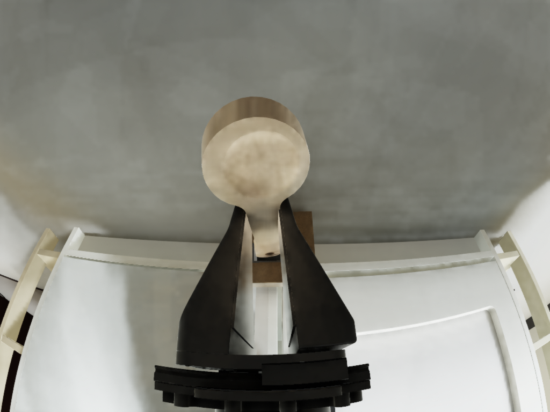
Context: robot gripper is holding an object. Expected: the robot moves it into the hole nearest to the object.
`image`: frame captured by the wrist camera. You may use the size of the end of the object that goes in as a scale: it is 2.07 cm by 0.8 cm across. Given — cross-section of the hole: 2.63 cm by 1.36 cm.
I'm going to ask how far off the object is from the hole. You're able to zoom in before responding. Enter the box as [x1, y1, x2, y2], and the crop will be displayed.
[210, 190, 310, 290]
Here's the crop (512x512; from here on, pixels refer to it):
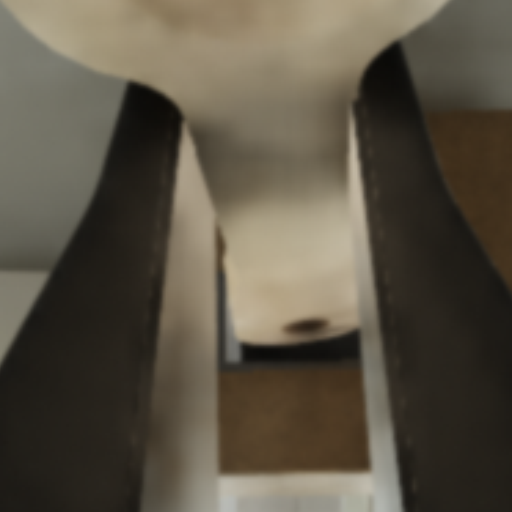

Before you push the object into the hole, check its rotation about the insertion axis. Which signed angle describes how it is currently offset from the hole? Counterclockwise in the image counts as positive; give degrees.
+8.1°

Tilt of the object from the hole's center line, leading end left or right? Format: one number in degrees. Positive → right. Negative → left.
0.7

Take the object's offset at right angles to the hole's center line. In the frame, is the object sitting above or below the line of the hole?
Below

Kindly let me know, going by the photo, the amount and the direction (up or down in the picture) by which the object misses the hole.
Down, 1 mm

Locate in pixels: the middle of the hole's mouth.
[309, 318]

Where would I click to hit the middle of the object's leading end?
[304, 316]

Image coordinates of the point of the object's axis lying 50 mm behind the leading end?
[287, 217]

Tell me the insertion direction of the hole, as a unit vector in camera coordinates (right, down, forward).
[0.01, 0.40, 0.92]

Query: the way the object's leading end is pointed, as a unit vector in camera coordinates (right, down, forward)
[0.02, 0.41, 0.91]

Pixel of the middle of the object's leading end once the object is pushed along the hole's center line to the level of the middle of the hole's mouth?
[305, 323]

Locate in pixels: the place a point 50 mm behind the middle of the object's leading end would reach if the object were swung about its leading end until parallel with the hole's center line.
[291, 220]

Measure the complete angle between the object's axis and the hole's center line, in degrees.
0.8°
